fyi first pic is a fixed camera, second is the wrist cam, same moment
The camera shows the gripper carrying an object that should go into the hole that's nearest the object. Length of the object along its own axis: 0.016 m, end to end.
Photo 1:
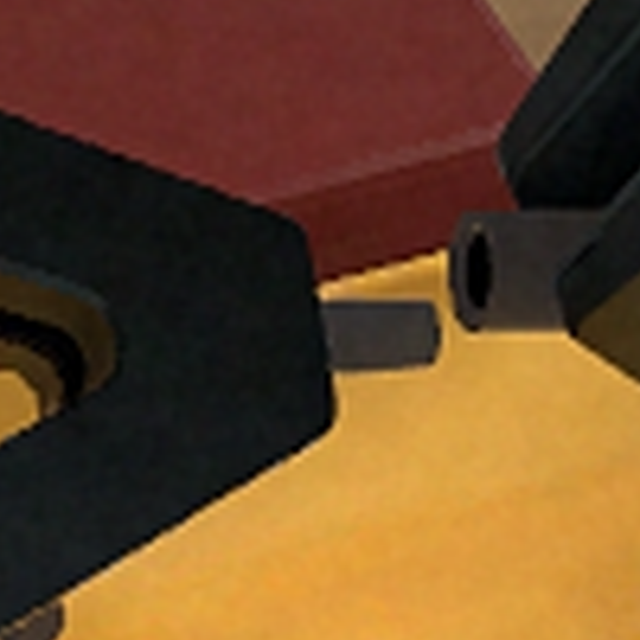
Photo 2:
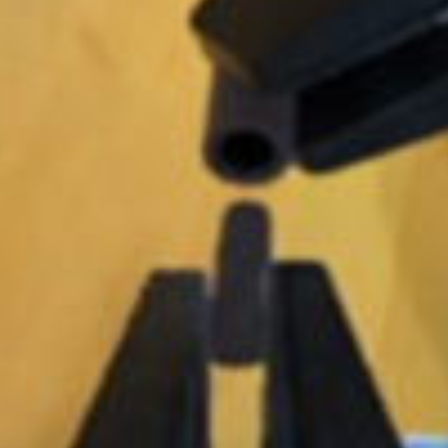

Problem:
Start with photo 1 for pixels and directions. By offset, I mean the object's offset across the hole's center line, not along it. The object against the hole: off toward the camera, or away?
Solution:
toward the camera
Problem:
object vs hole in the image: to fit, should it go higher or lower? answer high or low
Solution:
high
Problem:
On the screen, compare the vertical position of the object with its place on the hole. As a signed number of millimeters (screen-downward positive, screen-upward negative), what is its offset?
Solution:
+4.1 mm
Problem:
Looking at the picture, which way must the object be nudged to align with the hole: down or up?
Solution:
Up
